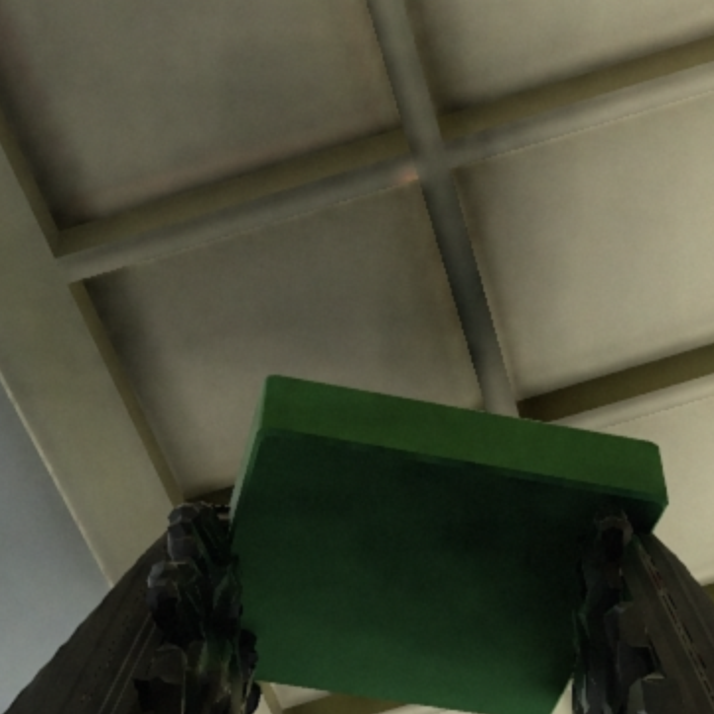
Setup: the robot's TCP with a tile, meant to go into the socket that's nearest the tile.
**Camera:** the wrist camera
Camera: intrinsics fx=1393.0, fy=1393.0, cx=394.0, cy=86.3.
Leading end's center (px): (417, 531)
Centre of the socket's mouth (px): (293, 365)
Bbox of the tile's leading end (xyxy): [200, 369, 662, 666]
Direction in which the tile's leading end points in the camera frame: [0.02, -0.57, 0.82]
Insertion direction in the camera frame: [-0.13, -0.48, 0.87]
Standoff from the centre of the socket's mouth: 18 mm
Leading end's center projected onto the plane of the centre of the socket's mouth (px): (383, 357)
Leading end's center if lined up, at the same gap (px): (312, 543)
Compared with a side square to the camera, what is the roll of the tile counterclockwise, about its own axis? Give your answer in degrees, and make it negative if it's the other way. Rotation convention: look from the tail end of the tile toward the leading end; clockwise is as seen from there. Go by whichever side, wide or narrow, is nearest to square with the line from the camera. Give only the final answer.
-14
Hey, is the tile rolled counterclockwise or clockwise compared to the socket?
Clockwise
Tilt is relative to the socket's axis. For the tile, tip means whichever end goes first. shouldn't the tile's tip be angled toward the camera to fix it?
no
